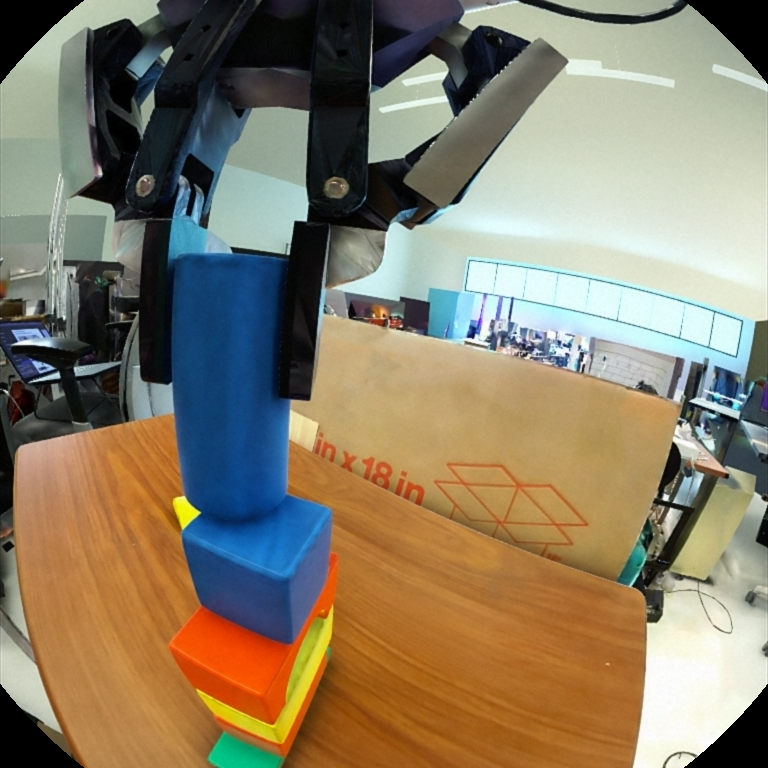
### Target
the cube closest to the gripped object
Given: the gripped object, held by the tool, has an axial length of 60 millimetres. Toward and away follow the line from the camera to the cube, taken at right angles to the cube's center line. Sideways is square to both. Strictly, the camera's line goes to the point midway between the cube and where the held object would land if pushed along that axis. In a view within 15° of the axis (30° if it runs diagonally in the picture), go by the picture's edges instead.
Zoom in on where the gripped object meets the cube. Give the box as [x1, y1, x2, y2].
[40, 240, 490, 690]
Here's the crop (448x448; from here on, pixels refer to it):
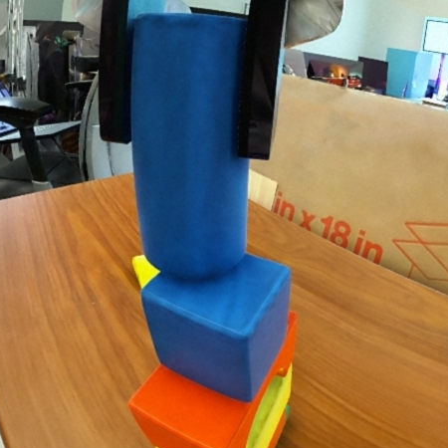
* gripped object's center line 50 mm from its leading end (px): [194, 61]
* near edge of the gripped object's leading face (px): [195, 280]
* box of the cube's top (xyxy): [135, 235, 293, 338]
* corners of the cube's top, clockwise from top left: [135, 288], [200, 235], [293, 264], [246, 338]
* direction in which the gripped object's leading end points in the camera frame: [-0.14, 0.95, 0.28]
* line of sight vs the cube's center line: 50.7°
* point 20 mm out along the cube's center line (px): [214, 208]
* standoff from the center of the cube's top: 0.7 mm
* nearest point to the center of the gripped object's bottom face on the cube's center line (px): [217, 276]
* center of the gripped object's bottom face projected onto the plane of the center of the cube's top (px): [194, 247]
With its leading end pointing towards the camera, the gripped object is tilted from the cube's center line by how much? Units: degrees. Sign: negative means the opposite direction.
-1.4
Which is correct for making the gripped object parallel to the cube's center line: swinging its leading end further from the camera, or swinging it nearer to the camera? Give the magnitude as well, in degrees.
nearer, 1.4°
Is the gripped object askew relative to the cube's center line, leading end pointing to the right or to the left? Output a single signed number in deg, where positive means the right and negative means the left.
0.1
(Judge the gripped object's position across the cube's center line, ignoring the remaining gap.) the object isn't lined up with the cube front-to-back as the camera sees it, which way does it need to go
forward, toward the camera
